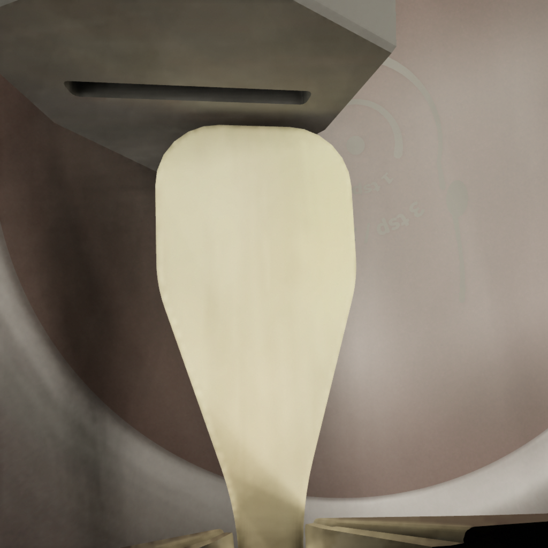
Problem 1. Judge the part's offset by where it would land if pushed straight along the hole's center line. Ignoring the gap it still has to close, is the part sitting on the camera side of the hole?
No
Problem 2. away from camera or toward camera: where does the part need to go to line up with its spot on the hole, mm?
toward camera, 6.2 mm
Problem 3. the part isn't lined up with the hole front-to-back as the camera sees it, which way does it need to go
forward, toward the camera
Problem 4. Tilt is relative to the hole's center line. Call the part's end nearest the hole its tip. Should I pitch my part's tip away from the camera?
No.
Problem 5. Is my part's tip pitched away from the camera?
Yes.
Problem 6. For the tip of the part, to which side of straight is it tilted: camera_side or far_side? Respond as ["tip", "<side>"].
["tip", "far_side"]
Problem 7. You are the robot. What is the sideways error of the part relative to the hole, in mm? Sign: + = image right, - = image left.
+8.0 mm
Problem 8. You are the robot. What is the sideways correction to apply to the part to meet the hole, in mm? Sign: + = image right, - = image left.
-8.0 mm
